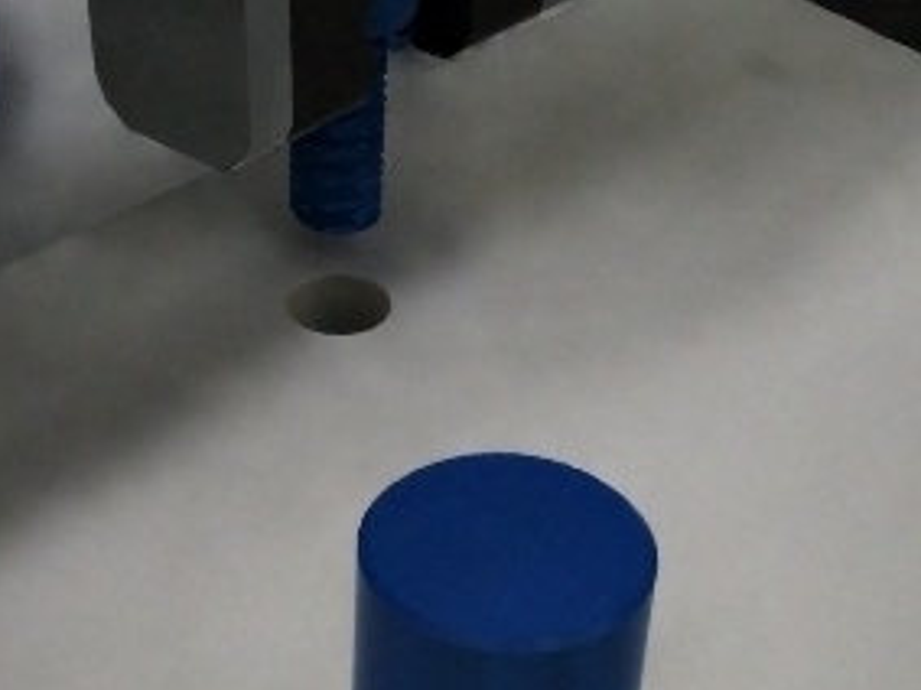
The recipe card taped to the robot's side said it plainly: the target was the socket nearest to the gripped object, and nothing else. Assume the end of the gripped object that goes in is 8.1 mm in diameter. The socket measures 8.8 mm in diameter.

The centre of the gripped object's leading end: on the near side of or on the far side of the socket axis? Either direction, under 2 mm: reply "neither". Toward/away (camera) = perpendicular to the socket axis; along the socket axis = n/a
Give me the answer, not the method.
Far side

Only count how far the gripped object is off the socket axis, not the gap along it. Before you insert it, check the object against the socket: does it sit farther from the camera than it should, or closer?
Farther

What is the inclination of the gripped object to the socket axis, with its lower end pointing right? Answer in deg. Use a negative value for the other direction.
0.1
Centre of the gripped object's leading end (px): (335, 209)
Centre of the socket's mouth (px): (338, 302)
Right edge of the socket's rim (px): (390, 304)
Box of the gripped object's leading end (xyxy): [288, 185, 381, 234]
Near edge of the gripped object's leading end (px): (334, 235)
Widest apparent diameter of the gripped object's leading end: 93 px
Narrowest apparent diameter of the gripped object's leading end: 49 px
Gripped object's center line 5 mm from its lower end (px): (336, 160)
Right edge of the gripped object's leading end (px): (382, 211)
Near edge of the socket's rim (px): (337, 333)
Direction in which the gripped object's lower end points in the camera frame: [-0.06, 0.79, 0.61]
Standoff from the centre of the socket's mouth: 2.9 mm
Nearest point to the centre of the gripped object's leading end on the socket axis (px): (338, 274)
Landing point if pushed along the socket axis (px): (334, 237)
